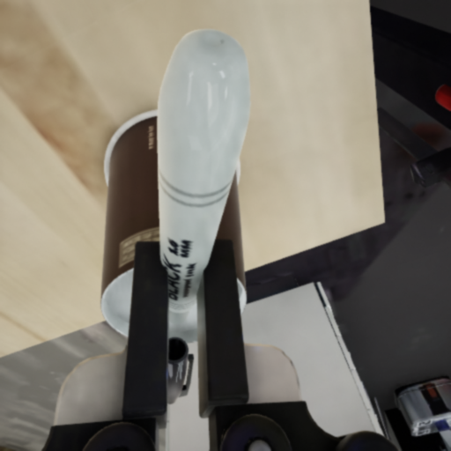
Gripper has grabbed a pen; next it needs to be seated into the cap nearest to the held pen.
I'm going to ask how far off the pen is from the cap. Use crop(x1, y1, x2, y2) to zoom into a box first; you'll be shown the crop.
crop(90, 230, 260, 400)
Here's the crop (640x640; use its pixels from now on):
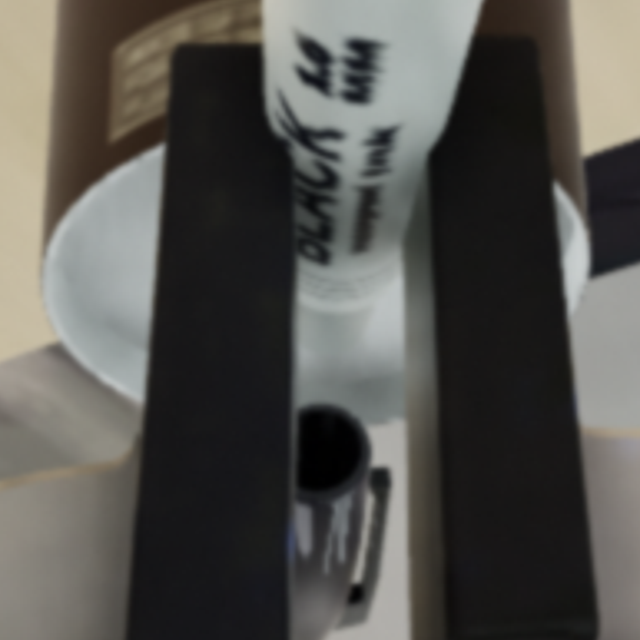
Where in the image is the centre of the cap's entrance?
(318, 449)
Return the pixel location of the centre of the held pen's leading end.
(329, 311)
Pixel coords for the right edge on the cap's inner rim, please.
(362, 451)
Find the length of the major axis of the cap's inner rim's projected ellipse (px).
88
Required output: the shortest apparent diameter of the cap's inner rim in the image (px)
80
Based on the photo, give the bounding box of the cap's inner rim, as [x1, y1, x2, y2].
[274, 410, 361, 491]
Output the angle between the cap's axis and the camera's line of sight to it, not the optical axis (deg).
30
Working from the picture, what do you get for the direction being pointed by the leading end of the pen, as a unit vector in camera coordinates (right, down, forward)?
[-0.16, 0.46, 0.88]
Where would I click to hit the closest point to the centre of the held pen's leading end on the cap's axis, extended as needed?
(328, 312)
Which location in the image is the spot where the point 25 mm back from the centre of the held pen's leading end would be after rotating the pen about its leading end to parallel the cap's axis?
(342, 150)
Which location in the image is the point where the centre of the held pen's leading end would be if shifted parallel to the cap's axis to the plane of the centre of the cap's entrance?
(319, 449)
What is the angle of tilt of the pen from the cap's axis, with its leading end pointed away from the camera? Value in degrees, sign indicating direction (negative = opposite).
23
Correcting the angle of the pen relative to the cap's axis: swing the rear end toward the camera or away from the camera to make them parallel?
Away
